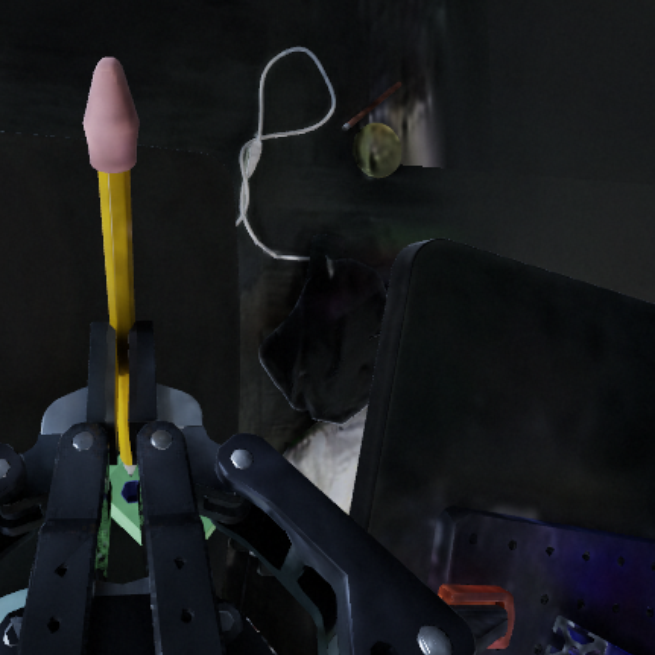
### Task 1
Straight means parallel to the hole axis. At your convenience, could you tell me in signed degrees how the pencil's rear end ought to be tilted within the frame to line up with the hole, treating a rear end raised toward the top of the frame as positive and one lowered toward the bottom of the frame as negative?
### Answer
-13.8°

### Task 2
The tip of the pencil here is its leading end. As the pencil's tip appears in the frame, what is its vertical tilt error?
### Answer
Tip tilted down
